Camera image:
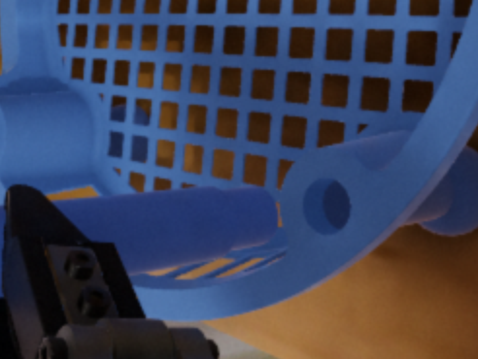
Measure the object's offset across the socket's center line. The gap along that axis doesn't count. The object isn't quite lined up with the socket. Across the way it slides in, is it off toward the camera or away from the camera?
away

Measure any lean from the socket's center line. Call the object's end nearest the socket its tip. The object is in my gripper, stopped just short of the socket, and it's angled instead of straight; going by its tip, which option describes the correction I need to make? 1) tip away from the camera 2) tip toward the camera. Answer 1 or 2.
1

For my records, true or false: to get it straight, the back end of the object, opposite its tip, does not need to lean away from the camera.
True

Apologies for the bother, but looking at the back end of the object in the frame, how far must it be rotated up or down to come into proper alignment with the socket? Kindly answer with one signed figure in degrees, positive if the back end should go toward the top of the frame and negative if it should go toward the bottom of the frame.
+2°
